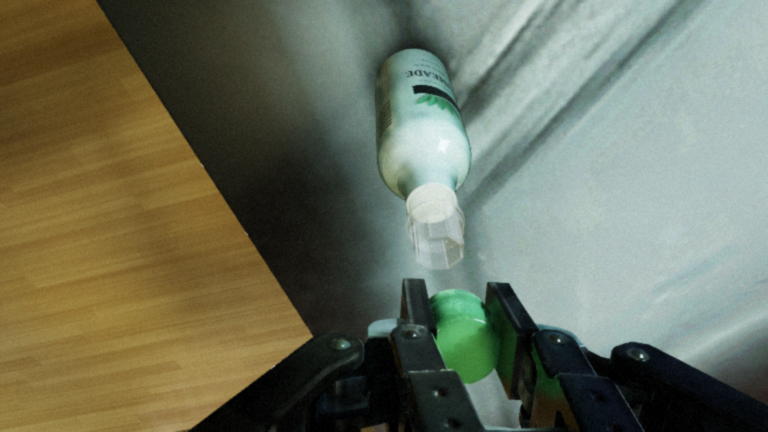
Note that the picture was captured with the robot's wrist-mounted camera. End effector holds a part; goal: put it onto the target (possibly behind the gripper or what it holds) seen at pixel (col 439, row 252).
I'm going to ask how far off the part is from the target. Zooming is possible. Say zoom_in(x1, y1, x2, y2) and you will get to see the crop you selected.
zoom_in(340, 202, 570, 432)
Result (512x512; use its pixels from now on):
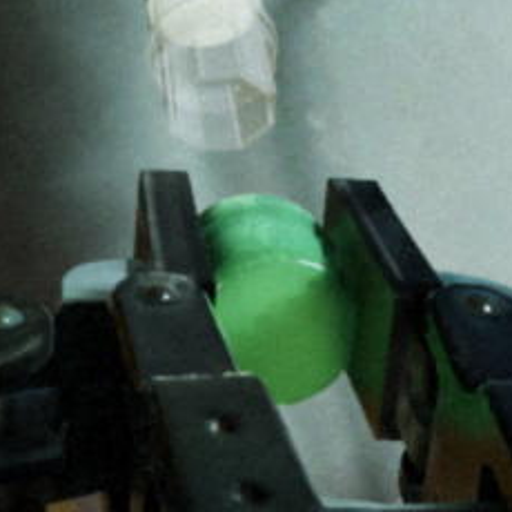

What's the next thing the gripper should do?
Tilt the part's back end 5° to the left and 24° further from the camera, pivoting on its leading end. Then push it straight on.
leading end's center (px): (250, 267)
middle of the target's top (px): (221, 112)
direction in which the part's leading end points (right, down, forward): [-0.04, -0.27, 0.96]
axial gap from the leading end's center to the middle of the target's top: 34.3 mm
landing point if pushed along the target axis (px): (224, 113)
